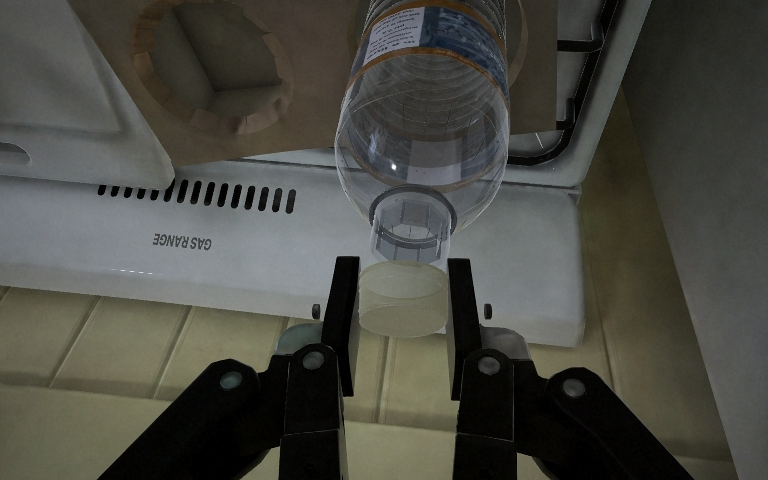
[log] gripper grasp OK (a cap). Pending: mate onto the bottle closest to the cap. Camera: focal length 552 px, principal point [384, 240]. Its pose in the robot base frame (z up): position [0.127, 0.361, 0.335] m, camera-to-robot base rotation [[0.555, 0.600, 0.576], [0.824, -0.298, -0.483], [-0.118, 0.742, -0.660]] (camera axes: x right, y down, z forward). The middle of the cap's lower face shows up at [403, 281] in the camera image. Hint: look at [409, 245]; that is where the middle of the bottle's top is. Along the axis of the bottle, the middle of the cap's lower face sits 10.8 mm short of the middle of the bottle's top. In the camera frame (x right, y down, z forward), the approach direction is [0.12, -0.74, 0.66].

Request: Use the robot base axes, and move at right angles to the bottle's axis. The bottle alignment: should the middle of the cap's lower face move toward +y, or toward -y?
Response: +y
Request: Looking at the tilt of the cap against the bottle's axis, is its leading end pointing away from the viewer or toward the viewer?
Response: Toward
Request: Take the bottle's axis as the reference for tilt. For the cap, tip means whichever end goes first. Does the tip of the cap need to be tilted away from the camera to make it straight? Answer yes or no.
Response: yes
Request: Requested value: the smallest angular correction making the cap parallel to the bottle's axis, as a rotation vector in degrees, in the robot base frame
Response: [-3, -12, 0]
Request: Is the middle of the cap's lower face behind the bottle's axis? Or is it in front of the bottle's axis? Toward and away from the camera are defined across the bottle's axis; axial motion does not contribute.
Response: Behind
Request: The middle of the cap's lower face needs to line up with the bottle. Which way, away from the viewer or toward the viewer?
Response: Toward
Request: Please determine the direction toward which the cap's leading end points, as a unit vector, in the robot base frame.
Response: [-0.21, 0.05, -0.98]
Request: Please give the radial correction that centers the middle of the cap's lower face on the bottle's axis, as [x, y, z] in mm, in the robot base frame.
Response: [-3.1, 3.1, 0.0]
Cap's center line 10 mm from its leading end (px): [402, 312]
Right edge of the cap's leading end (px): [448, 283]
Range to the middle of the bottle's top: 17.1 cm
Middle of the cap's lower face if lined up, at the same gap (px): [406, 272]
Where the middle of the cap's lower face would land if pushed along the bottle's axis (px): [406, 254]
